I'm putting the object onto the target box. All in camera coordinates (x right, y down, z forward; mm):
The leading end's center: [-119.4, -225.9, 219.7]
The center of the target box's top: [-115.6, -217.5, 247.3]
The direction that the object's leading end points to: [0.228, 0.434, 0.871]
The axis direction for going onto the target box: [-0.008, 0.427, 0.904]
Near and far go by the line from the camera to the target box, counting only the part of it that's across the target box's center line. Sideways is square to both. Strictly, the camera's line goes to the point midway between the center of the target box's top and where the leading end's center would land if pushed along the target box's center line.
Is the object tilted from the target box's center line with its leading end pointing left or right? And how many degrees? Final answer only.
right, 12 degrees
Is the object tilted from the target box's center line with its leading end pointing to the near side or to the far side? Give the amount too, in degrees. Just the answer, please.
near side, 6 degrees
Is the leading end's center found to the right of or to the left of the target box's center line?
left
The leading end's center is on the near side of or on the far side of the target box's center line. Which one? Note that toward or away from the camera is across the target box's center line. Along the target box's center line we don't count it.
near side
